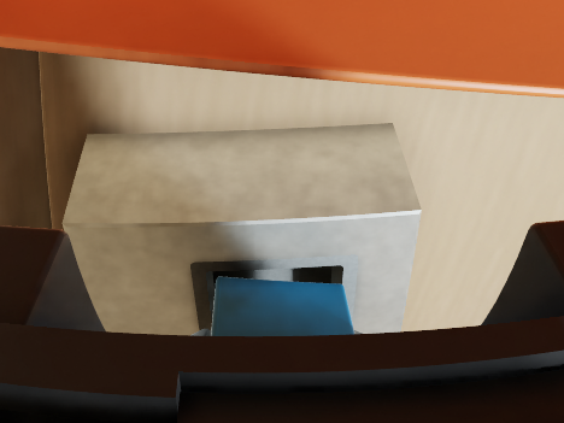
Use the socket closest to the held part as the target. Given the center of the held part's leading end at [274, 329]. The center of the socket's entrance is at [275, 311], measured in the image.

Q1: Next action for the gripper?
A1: Tilt the held part's rear end 17° further from the camera, pivoting on its leading end. Roll it 7° anticlockwise, as seen from its rear end. Shift the held part 3 mm further from the camera. Then guide it straight in.
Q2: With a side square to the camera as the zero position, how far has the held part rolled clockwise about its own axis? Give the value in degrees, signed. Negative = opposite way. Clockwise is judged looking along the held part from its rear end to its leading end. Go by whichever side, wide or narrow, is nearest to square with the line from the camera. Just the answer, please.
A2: 8
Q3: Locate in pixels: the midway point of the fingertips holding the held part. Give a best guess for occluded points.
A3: [270, 343]
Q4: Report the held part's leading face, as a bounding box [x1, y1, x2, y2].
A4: [209, 274, 344, 378]
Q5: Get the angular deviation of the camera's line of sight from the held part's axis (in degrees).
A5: 35°
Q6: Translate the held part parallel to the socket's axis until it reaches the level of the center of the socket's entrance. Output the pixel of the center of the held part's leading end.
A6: [272, 304]
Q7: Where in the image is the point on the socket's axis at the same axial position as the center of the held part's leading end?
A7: [277, 336]
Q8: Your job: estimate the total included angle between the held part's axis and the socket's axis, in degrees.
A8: 17°
